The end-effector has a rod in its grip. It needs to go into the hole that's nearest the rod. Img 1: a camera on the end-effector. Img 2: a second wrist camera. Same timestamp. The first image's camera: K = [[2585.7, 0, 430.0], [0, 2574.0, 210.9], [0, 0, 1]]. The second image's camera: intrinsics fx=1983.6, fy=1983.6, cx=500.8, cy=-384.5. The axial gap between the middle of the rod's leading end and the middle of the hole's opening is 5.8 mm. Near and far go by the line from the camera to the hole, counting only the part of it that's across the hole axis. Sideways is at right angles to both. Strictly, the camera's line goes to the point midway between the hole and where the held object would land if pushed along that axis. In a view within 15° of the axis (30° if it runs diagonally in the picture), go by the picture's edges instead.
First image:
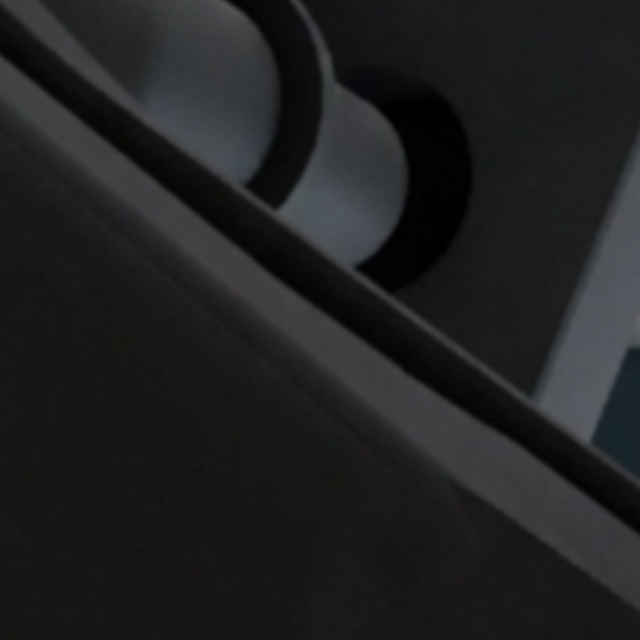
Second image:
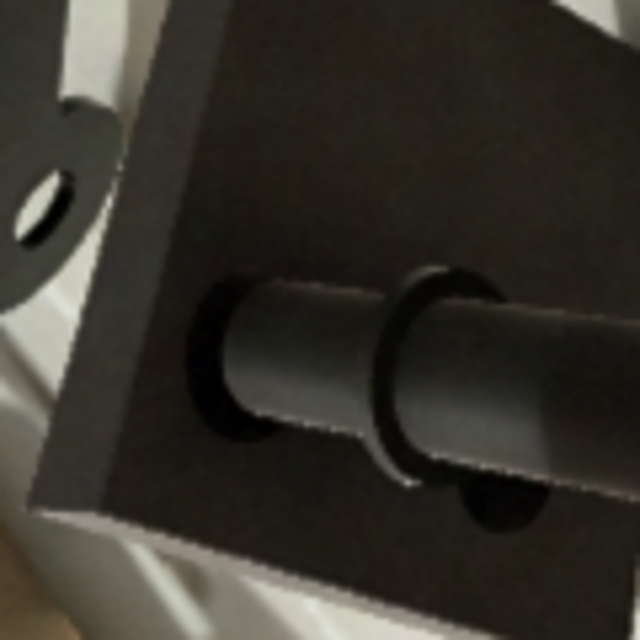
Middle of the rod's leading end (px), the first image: (316, 183)
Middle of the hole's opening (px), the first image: (359, 182)
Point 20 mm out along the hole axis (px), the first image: (244, 122)
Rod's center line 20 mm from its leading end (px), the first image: (221, 133)
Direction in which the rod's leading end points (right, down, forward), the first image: [0.29, 0.16, 0.94]
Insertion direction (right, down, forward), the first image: [0.39, 0.21, 0.90]
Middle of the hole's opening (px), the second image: (250, 354)
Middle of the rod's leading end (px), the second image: (273, 346)
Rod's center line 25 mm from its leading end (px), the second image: (420, 371)
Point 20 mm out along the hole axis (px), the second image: (367, 351)
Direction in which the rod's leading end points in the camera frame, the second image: [-0.70, 0.15, 0.70]
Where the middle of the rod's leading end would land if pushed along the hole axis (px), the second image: (241, 347)
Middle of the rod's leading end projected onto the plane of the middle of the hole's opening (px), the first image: (348, 199)

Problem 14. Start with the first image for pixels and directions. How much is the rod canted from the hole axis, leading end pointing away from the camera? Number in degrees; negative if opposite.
7

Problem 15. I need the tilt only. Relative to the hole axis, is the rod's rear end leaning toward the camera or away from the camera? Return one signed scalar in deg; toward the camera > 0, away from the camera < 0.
7

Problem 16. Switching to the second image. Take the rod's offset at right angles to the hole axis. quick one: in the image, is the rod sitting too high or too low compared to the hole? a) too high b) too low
a

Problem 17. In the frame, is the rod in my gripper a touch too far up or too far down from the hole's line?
up
